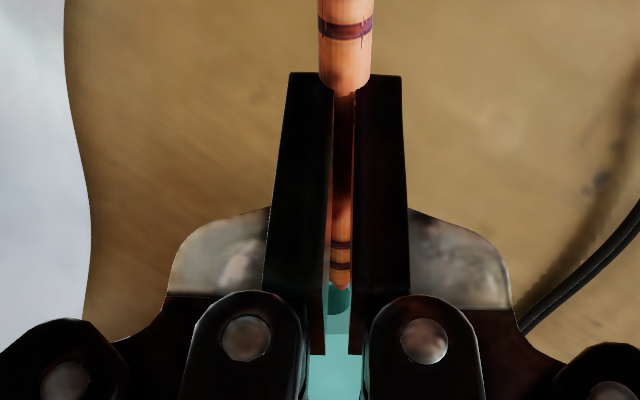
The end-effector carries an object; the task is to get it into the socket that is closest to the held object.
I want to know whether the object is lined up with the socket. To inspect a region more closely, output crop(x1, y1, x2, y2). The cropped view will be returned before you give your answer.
crop(250, 190, 420, 360)
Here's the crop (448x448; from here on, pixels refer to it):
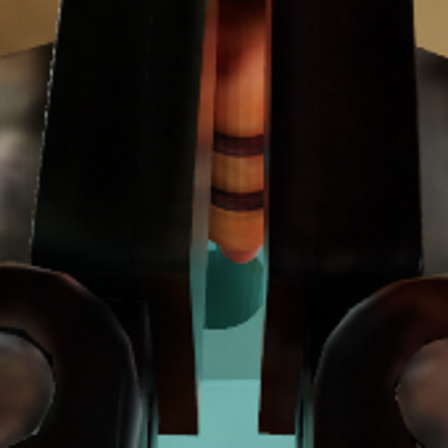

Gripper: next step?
Tilt the object's back end 3.5° to the right, pivoting on its leading end. Shift the object 1.9 mm to the left and 2.1 mm toward the viewer. Then slide it straight in.
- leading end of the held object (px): (239, 249)
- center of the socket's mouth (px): (213, 281)
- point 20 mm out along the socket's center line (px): (228, 122)
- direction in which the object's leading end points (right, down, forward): [0.02, 0.69, 0.72]
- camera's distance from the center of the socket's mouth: 12.9 cm
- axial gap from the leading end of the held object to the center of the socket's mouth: 2.0 mm
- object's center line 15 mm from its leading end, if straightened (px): (253, 130)
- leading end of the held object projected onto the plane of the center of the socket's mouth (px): (238, 263)
